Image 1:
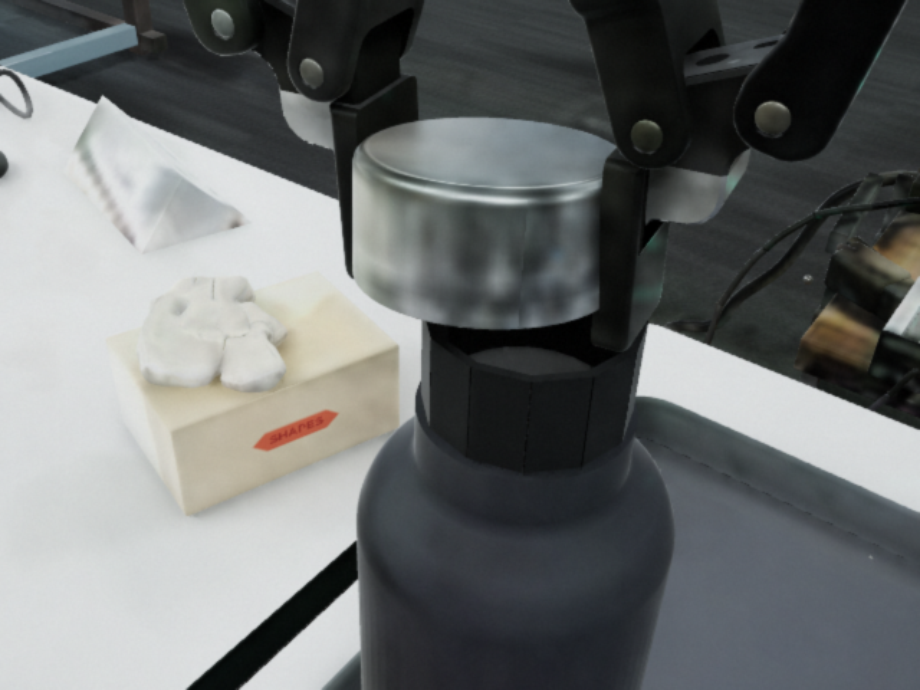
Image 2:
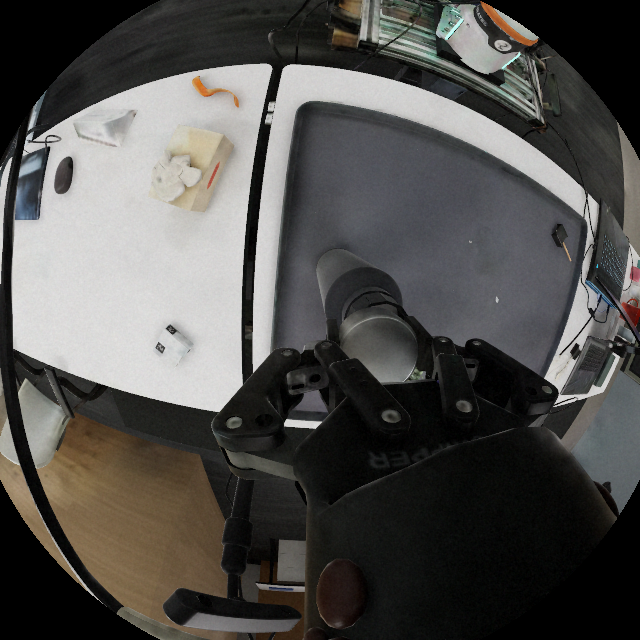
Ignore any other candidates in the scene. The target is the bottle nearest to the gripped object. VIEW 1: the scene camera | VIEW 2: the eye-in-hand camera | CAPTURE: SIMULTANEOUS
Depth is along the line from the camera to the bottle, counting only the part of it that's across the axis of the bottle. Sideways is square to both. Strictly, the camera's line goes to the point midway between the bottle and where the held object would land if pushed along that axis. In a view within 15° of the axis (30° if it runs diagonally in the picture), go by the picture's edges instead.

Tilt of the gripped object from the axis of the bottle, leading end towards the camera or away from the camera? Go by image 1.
towards

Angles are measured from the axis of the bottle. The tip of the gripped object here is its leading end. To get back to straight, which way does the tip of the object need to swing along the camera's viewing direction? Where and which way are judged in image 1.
Away from the camera

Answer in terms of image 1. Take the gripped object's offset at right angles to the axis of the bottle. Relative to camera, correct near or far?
Far

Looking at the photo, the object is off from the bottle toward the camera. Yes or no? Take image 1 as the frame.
Yes
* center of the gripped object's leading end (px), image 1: (485, 273)
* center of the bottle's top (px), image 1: (535, 312)
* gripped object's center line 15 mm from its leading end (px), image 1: (489, 197)
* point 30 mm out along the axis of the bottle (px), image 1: (548, 172)
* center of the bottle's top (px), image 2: (381, 331)
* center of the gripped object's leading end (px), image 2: (372, 344)
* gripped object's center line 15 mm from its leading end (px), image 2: (376, 352)
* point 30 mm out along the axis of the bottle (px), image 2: (395, 352)
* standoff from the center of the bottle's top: 8.8 mm
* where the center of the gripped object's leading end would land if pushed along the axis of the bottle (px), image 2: (369, 338)
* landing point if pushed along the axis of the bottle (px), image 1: (483, 311)
